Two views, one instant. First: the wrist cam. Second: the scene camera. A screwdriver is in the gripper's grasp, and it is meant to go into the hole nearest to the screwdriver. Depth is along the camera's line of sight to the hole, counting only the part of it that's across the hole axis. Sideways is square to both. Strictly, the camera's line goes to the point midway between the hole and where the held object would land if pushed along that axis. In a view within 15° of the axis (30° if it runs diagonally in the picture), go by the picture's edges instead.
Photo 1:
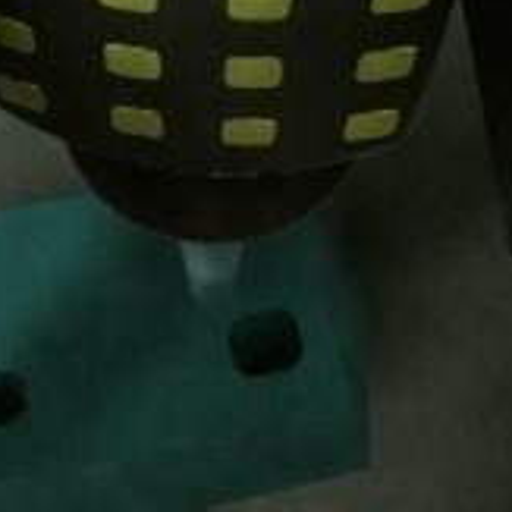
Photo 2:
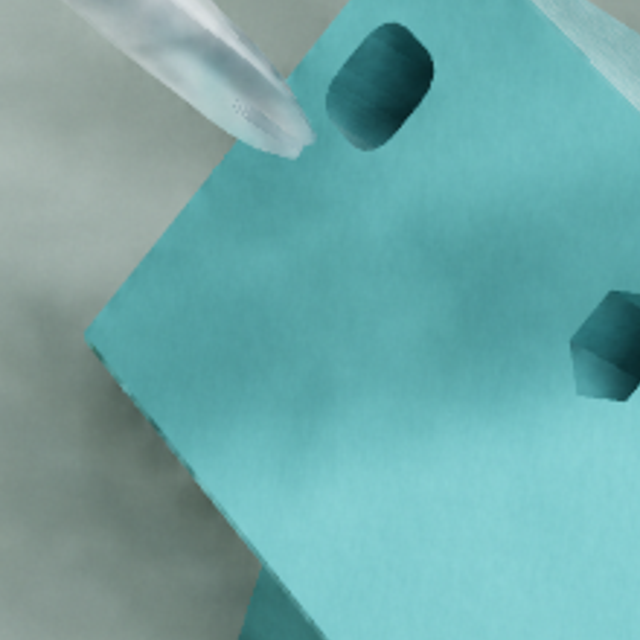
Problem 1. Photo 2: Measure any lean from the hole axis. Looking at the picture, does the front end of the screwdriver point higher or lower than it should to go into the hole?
lower

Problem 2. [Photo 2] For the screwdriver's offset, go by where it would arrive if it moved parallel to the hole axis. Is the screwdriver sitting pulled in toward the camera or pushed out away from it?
Pulled in toward the camera, 3.0 mm.

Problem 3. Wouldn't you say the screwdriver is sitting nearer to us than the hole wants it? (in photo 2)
Yes

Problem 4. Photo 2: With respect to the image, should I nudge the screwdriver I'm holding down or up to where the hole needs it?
up

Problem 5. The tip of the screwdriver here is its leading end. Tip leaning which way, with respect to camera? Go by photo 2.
Toward the camera.

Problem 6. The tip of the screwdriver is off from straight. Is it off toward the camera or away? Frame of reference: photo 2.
toward

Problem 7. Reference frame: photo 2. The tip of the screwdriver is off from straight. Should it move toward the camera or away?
away
